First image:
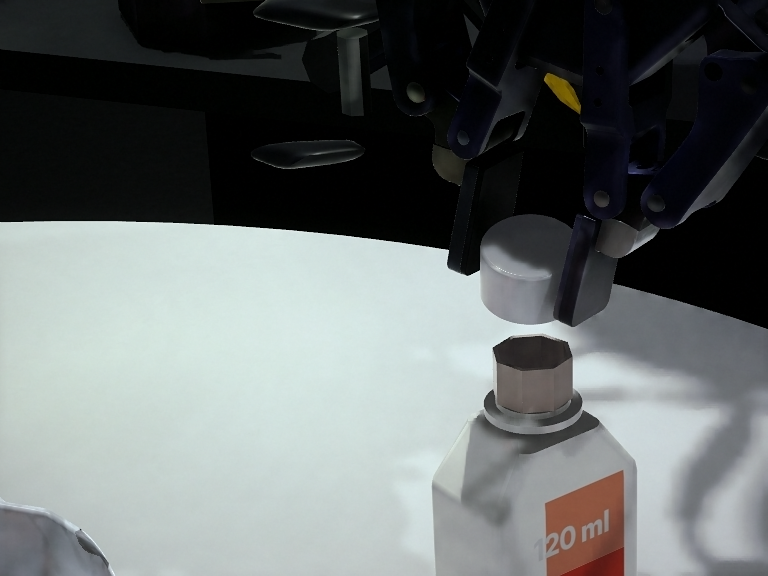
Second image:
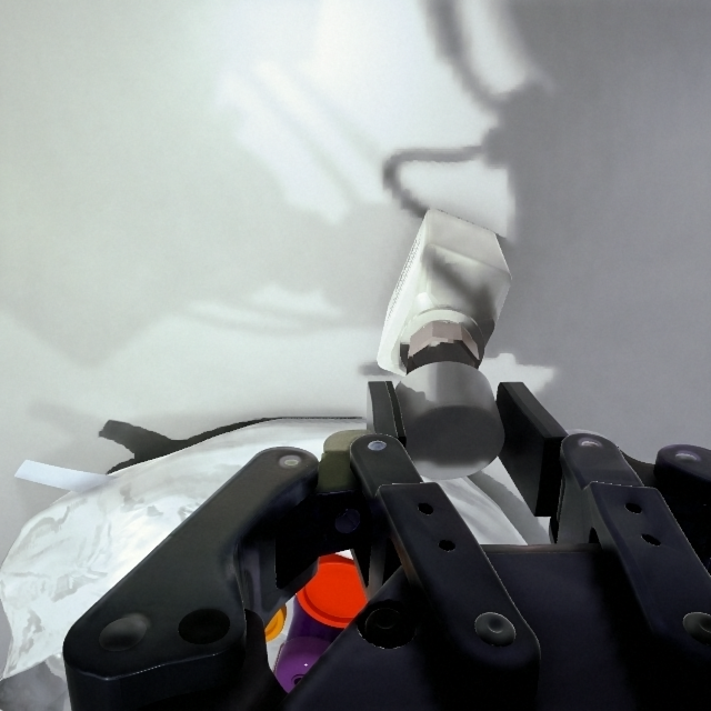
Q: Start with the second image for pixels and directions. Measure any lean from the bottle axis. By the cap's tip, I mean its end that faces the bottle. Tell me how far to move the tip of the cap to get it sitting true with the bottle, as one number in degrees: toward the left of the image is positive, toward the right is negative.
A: -8°
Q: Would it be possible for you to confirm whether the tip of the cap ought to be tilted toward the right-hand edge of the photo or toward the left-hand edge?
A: It ought to be tilted toward the right-hand edge.
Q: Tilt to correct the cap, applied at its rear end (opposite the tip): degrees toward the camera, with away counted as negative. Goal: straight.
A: 13°
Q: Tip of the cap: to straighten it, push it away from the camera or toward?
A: Away
